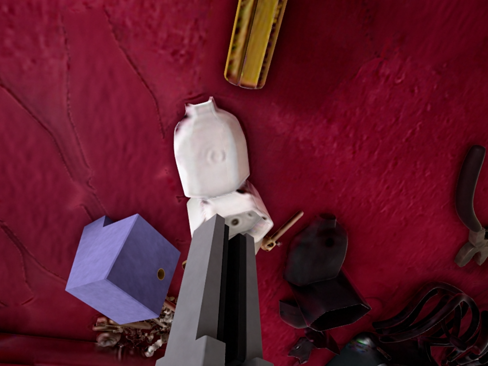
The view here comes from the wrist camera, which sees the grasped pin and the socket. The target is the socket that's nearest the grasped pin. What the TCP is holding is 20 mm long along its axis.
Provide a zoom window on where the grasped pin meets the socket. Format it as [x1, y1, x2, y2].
[120, 210, 220, 310]
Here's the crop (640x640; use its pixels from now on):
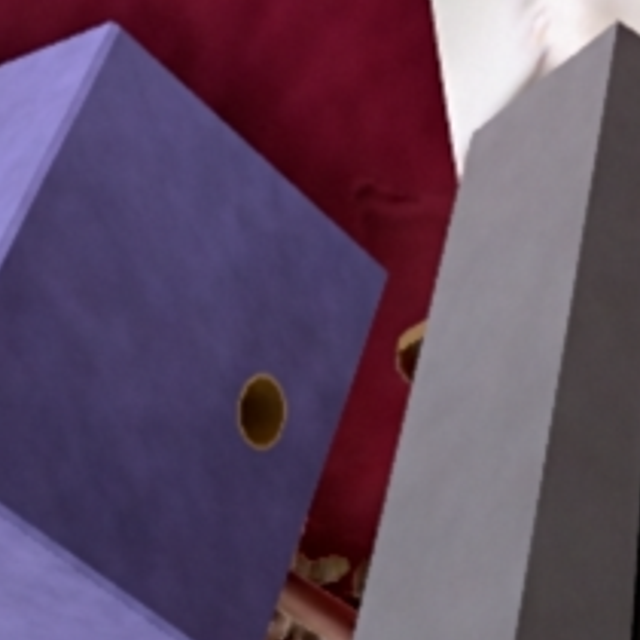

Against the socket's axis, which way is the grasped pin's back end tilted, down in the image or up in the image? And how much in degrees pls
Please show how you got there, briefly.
Leading end at x=408, y=363
10 mm back along its center line: x=519, y=301
If it were straight, that would be at x=533, y=329
The difference has a component of 31.4 px up in the image
At about 16.76 px/mm, that's 31.4 / 16.76 = 1.9 mm
Its back end leans asin(1.9 / 10) = 11° that way, so its leading end points down in the image
=> 11 deg up

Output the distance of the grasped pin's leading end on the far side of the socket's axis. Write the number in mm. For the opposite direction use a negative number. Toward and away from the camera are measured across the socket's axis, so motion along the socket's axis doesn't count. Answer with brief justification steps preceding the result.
Leading end at x=408, y=363, socket at x=262, y=411
Gap along the axis ≈ 19.1 mm
Pushed straight in, it lands at x=192, y=421
Its miss has a component of 70.8 px closer to the camera
Scale that way ≈ 10.81 px/mm
Offset = 70.8 / 10.81 = 6.5 mm
=> -6.5
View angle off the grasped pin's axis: 48 deg
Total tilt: 11 deg
